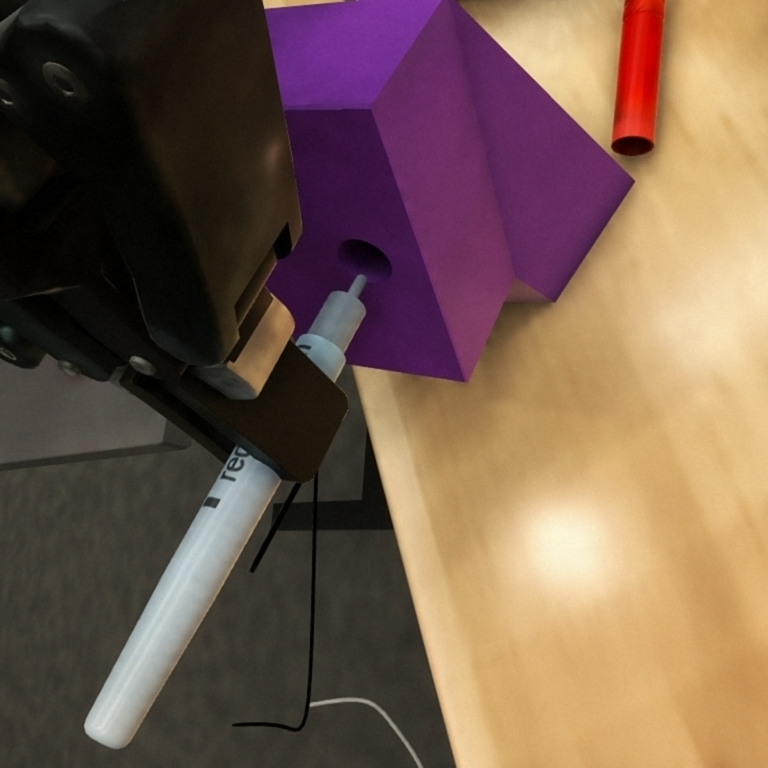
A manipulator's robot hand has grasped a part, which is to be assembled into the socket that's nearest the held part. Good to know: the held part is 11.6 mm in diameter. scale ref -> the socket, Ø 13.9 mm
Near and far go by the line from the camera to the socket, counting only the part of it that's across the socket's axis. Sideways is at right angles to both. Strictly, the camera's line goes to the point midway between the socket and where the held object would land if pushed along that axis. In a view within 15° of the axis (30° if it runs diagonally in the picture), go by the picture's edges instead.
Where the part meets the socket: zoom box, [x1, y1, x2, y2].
[240, 180, 440, 380]
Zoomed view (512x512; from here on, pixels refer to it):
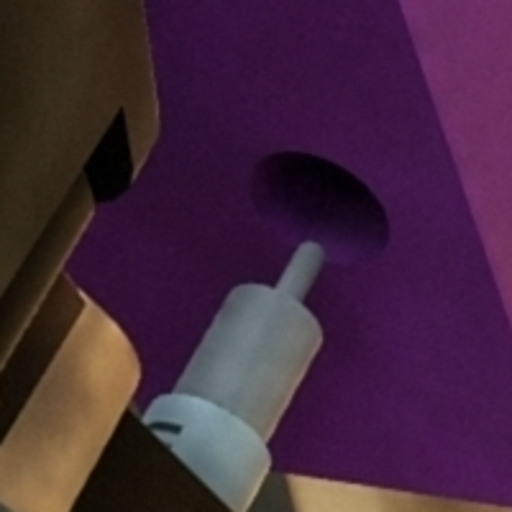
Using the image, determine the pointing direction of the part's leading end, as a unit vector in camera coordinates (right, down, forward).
[0.40, -0.79, 0.46]
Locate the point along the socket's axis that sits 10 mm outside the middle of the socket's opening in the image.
(273, 288)
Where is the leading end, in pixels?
(316, 245)
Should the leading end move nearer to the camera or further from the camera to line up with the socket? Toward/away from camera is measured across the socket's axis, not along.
nearer
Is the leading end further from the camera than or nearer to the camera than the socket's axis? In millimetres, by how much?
2.4 mm further
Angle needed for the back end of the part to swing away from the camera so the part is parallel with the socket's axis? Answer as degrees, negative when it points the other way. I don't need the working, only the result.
-3
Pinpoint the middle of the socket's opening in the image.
(319, 209)
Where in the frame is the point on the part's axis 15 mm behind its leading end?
(246, 370)
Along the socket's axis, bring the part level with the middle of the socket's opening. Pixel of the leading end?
(324, 231)
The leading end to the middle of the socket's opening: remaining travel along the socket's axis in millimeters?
1.8 mm
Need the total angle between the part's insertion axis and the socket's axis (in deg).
3
